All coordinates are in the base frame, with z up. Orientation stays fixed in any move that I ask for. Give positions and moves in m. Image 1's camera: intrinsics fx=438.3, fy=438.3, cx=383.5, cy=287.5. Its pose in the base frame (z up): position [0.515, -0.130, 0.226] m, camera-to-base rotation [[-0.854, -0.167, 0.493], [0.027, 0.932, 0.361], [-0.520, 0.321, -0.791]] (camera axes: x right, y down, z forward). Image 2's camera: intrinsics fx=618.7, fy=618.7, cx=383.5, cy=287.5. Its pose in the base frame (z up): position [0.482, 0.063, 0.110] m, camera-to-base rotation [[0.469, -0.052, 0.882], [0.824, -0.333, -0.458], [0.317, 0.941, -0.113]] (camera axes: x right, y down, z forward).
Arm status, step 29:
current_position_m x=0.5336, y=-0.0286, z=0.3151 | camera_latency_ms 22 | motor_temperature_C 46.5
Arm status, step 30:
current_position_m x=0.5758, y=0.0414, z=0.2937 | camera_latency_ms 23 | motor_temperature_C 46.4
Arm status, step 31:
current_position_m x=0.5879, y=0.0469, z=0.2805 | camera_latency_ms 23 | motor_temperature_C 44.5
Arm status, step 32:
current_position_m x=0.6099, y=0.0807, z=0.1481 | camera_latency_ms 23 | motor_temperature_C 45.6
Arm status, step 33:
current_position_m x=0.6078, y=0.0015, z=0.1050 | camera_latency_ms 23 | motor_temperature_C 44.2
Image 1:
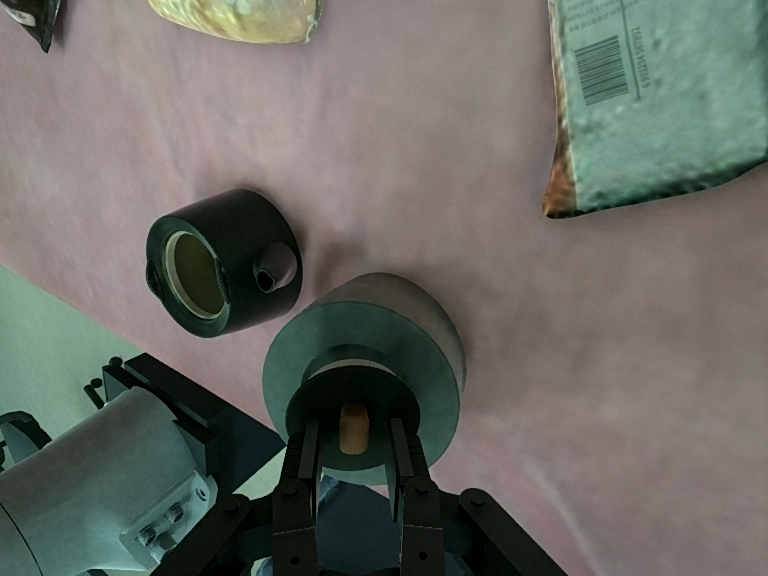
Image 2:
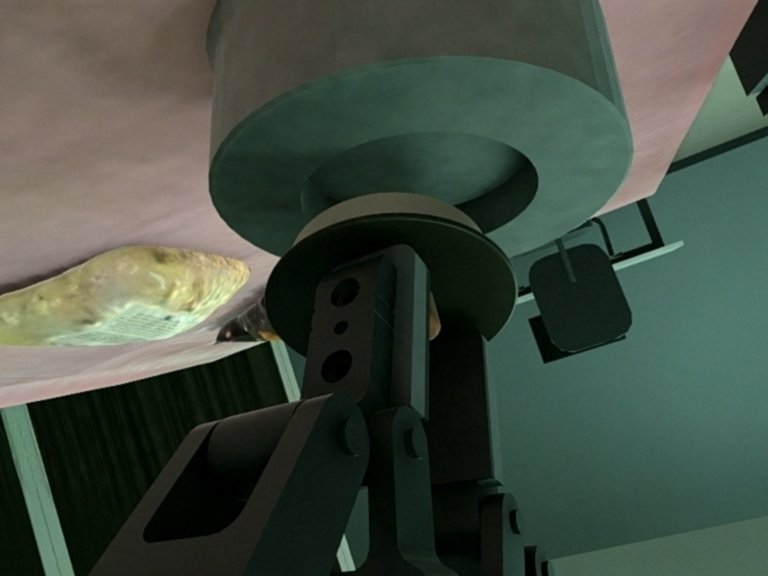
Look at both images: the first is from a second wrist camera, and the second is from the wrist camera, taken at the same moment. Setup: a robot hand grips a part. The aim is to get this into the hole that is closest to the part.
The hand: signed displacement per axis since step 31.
x=0.0199, y=-0.0454, z=-0.1755
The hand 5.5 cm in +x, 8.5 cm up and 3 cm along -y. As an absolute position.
x=0.6628, y=-0.0285, z=0.1900
